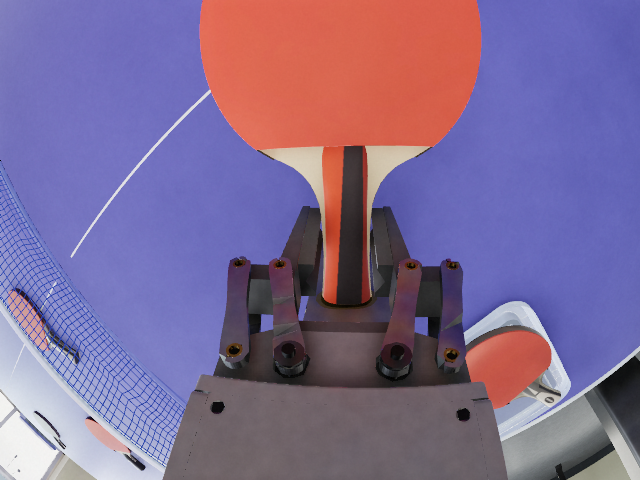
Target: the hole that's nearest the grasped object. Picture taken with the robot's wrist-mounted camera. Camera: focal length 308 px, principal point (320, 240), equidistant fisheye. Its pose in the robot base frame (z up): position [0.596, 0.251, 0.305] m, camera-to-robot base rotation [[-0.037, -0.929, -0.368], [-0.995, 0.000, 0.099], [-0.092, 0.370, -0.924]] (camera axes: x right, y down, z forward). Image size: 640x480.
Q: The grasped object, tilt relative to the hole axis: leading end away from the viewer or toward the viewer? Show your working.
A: If it were straight, the grasped object would be seen about 58° from end-on
It's seen about 52° from end-on
Its tail end leans 58 - 52 = 6° toward the viewer, so its leading end points away from the viewer
Final answer: Away
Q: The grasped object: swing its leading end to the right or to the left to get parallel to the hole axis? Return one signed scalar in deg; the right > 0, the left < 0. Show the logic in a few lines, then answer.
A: Leading end at (346, 294)
50 mm back along its center line: (346, 230)
If it were straight, that would be at (344, 227)
The difference has a component of 1.5 px to the right
At about 1.59 px/mm, that's 1.5 / 1.59 = 0.9 mm
Its tail end leans asin(0.9 / 50) = 1° that way, so its leading end points to the left
Final answer: 1
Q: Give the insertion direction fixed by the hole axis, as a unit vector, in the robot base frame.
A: [-1.00, -0.03, 0.00]
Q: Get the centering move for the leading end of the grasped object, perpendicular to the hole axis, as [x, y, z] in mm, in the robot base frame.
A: [0.0, 0.3, 0.1]
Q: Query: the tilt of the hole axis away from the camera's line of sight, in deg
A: 58
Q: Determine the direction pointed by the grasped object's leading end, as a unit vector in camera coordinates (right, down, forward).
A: [0.05, 0.89, 0.46]
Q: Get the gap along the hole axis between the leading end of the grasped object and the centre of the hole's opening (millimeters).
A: 2.2
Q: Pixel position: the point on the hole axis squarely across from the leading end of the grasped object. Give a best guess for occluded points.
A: (346, 294)
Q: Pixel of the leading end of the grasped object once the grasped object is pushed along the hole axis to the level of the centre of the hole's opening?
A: (347, 297)
